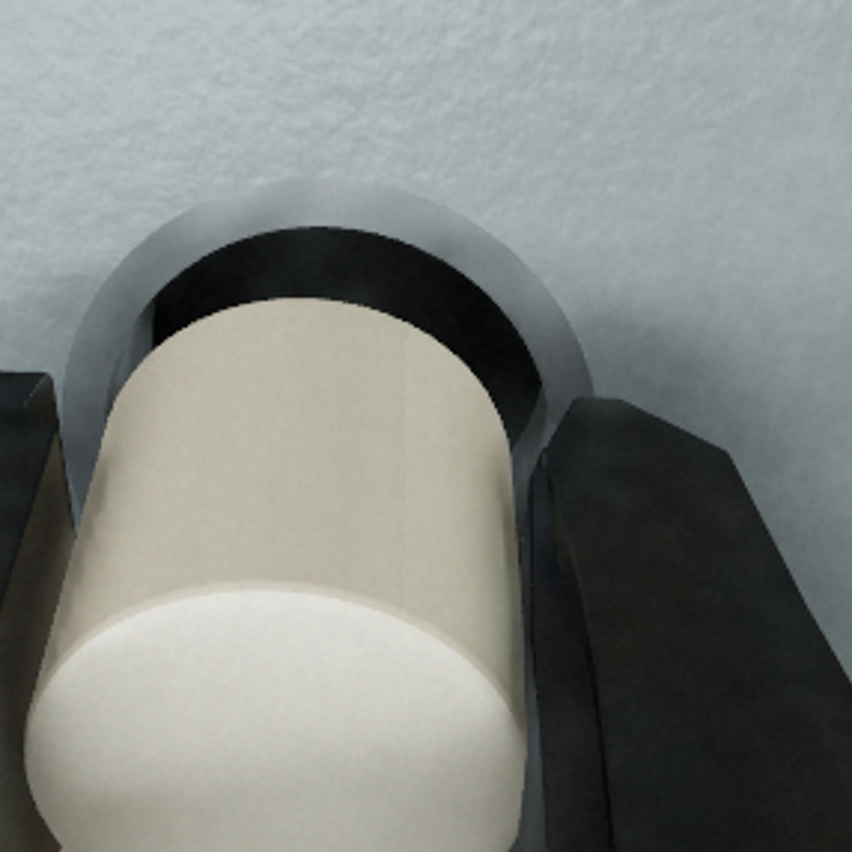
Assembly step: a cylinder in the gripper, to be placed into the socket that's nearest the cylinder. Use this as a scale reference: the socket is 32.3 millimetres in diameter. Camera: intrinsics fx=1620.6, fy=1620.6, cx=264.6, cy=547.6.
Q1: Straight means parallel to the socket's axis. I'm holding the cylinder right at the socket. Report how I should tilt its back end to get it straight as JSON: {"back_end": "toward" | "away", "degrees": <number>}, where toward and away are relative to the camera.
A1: {"back_end": "toward", "degrees": 9.0}
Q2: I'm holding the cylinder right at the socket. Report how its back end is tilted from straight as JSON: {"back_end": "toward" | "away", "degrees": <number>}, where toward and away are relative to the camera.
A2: {"back_end": "away", "degrees": 9.0}
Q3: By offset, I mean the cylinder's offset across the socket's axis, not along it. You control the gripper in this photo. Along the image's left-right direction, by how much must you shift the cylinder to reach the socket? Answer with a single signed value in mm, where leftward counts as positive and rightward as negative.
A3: -1 mm
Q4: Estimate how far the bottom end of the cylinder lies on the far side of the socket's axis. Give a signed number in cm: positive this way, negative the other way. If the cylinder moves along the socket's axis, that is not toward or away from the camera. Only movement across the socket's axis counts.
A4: 0.0
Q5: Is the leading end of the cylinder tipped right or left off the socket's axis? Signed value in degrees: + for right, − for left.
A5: -5.0
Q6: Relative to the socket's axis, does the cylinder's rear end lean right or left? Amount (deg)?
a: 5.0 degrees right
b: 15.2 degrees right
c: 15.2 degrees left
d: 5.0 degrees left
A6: a
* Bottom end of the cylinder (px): [305, 472]
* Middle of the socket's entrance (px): [324, 443]
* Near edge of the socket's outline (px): [376, 233]
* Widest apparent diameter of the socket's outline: 447 px
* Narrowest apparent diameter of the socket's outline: 403 px
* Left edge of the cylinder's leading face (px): [105, 434]
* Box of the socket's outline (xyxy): [105, 228, 549, 633]
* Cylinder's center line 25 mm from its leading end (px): [281, 724]
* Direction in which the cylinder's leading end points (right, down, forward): [0.08, -0.62, 0.78]
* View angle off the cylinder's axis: 35.8 degrees
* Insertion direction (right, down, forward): [0.13, -0.47, 0.87]
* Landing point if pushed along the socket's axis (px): [312, 444]
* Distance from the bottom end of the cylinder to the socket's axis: 0.1 cm
